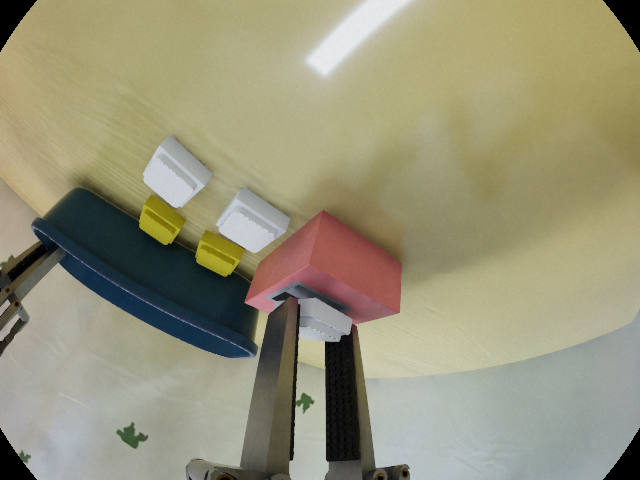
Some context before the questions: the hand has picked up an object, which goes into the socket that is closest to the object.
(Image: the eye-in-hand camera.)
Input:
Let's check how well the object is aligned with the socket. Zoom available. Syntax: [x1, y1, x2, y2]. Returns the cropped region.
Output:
[220, 220, 420, 420]
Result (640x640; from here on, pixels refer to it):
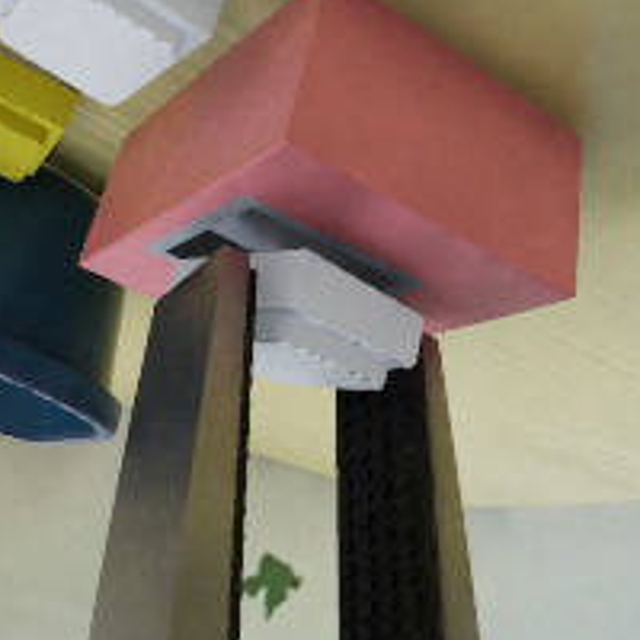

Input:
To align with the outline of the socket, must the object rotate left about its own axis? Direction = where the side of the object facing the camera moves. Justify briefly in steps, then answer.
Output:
Across its leading end, its midline runs from (236, 254) to (356, 319)
Matched to the socket, that would run from (223, 256) to (370, 318)
So it's rolled about 13° right
So: Yes

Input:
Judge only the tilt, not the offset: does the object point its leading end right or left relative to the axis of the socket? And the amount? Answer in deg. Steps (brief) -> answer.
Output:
Leading end at (300, 289)
10 mm back along its center line: (286, 344)
If it were straight, that would be at (288, 343)
The difference has a component of 0.9 px left
At about 6.0 px/mm, that's 0.9 / 6.0 = 0.2 mm
Its tail end leans asin(0.2 / 10) = 1° that way, so its leading end points right
So: Right, 1°

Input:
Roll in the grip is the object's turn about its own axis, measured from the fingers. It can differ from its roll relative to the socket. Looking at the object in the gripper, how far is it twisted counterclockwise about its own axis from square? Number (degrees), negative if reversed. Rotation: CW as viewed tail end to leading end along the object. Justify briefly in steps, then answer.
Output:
Across its leading end, its midline runs from (236, 254) to (356, 319)
Square in the fingers, that would run from (224, 256) to (368, 318)
So it's rolled about 12° clockwise
So: -12

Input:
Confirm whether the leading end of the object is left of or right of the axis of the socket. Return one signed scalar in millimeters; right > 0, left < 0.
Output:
+4.4

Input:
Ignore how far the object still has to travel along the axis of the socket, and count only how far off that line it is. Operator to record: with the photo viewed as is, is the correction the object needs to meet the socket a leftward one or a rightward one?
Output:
Leftward

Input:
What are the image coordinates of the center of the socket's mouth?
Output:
(279, 268)

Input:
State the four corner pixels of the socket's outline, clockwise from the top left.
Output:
(163, 251), (251, 207), (406, 283), (301, 314)

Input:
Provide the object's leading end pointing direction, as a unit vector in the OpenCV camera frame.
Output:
[0.22, -0.82, 0.53]

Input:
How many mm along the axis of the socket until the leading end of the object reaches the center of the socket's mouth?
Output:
4.7 mm

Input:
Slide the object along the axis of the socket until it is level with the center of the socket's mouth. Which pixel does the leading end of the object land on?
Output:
(305, 265)

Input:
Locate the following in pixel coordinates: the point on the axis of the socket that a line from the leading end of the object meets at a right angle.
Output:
(273, 291)

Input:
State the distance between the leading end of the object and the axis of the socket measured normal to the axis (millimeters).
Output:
6.0 mm

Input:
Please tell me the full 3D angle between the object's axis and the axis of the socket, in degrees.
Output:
4°
